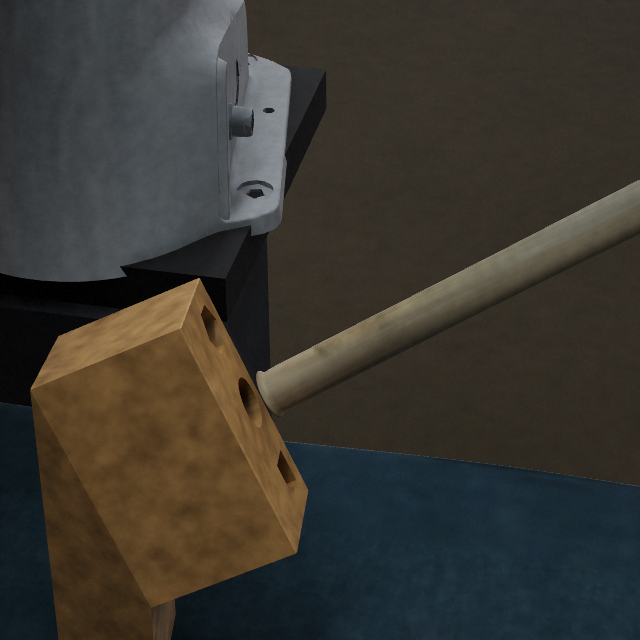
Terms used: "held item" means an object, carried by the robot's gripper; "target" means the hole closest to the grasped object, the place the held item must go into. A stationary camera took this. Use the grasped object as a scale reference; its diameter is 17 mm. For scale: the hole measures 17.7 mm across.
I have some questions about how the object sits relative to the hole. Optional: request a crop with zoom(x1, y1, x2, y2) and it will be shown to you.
zoom(190, 230, 460, 500)
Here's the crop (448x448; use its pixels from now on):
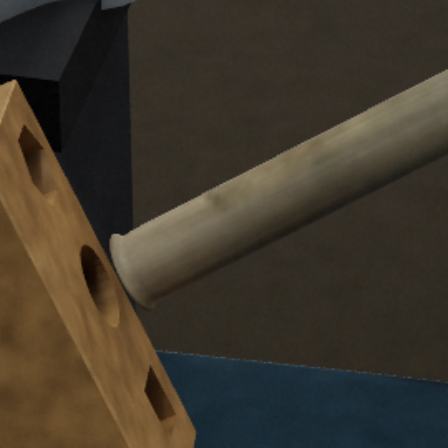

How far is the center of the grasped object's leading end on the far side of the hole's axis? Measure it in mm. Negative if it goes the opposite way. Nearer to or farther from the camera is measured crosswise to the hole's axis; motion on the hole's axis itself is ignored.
0.6

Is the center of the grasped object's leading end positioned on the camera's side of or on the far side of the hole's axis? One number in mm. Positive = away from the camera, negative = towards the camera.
0.6

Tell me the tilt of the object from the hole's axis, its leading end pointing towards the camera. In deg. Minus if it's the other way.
-4

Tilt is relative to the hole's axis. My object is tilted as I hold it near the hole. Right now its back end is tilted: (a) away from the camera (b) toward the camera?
b

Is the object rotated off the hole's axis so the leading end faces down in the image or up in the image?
down

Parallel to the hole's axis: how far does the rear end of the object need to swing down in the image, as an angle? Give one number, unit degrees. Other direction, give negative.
5
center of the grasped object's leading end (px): [132, 272]
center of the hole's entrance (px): [100, 285]
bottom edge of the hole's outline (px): [116, 327]
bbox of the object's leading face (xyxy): [109, 233, 155, 311]
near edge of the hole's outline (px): [88, 290]
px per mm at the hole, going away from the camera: 1.4
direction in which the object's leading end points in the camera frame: [-0.85, 0.44, 0.28]
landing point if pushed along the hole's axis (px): [100, 285]
